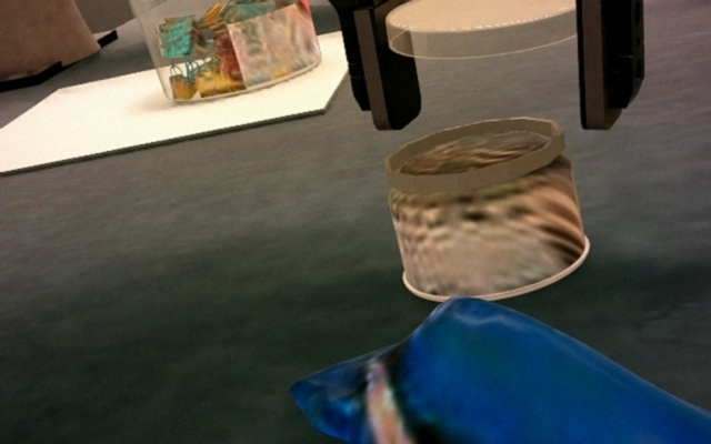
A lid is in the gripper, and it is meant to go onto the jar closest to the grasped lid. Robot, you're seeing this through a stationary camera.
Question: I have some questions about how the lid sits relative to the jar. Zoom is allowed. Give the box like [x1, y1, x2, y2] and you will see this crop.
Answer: [300, 0, 680, 380]
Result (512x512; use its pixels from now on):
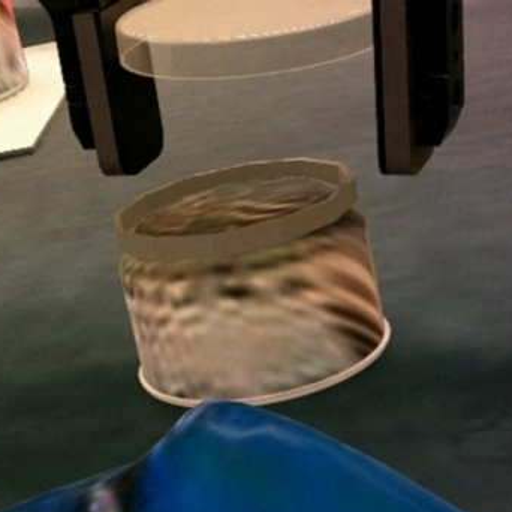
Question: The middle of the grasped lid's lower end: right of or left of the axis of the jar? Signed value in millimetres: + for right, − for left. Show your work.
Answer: Lower end at [256, 41], jar at [231, 197]
Gap along the axis ≈ 29.4 mm
Pushed straight on, it lands at [282, 173]
Its miss has a component of 54.8 px right
Scale that way ≈ 4.7 px/mm
Offset = 54.8 / 4.7 = 11.7 mm
So: 11.7
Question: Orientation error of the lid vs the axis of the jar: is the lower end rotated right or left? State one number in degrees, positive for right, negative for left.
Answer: -5
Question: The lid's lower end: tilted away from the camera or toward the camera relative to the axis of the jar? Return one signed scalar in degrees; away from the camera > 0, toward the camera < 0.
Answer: 3
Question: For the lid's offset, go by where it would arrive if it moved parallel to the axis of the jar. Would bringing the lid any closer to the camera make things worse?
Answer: No
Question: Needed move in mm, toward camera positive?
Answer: 10.6 mm
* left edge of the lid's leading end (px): [119, 59]
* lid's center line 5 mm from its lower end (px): [254, 18]
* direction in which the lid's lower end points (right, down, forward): [0.14, 0.92, 0.35]
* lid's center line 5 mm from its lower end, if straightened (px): [252, 18]
